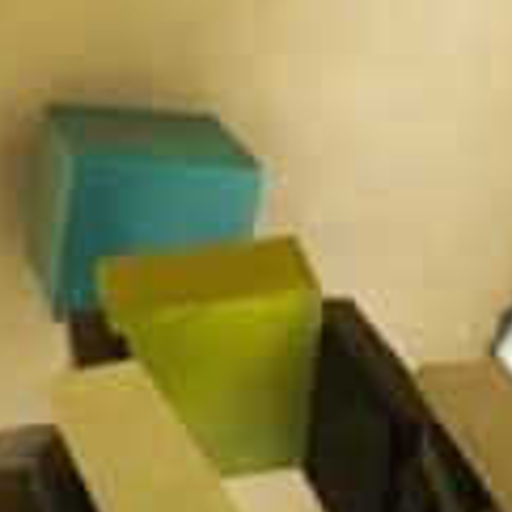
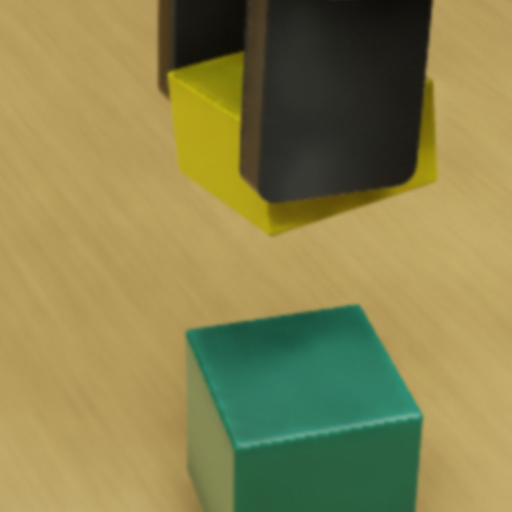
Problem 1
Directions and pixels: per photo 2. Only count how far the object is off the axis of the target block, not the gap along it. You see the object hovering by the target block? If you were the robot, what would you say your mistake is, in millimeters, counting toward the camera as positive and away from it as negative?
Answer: -2.2 mm
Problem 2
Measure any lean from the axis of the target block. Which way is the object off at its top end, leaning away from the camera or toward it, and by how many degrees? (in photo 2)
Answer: Away from the camera, 4.8°
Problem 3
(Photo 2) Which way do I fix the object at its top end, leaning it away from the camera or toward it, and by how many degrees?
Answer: Toward the camera, 4.8°
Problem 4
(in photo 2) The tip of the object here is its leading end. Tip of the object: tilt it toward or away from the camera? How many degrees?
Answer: Away, 4.8°
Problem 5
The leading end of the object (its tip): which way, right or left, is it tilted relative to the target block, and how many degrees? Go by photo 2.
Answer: Right, 5.8°
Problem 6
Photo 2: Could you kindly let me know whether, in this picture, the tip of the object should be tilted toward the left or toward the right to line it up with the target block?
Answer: The tip should be tilted toward the left.
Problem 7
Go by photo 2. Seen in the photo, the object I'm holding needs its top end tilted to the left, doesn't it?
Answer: No
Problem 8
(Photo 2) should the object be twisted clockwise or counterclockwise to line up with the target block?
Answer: clockwise
